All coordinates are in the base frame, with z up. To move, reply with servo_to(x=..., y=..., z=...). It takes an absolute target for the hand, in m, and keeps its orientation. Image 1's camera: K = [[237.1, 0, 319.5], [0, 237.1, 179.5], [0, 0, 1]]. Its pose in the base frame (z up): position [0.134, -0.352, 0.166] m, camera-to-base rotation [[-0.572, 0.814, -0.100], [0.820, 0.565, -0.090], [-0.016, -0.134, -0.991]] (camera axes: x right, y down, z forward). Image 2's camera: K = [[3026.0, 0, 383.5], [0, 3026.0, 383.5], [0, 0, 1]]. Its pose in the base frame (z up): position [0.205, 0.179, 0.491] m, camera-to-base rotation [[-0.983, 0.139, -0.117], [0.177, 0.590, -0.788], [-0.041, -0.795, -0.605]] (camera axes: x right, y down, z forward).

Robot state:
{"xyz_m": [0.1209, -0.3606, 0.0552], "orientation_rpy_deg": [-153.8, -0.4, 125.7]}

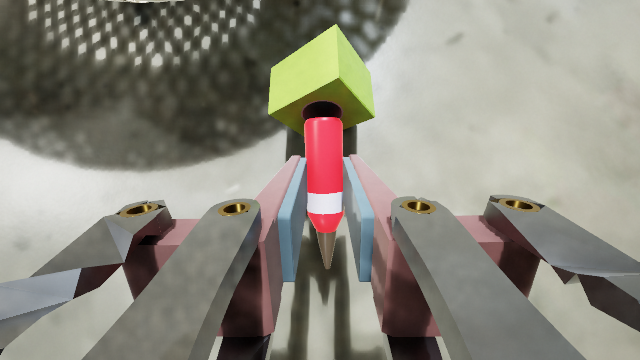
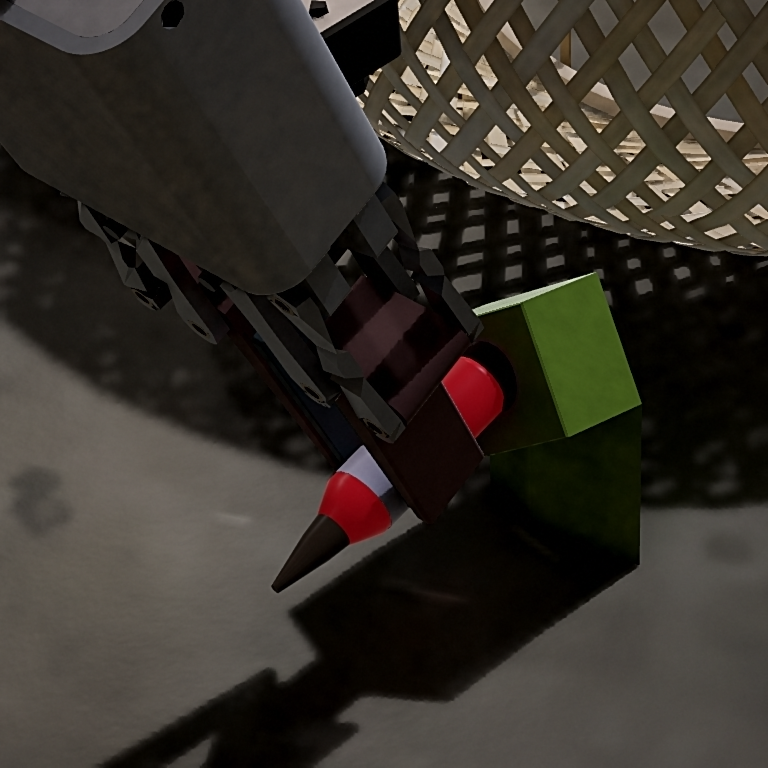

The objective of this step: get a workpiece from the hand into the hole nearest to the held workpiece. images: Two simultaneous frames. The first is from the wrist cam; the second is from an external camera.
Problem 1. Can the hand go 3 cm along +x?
servo_to(x=0.1509, y=-0.3606, z=0.0552)
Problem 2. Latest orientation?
[-153.8, -0.4, 125.7]
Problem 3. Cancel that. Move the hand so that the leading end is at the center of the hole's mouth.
servo_to(x=0.1185, y=-0.3628, z=0.0539)
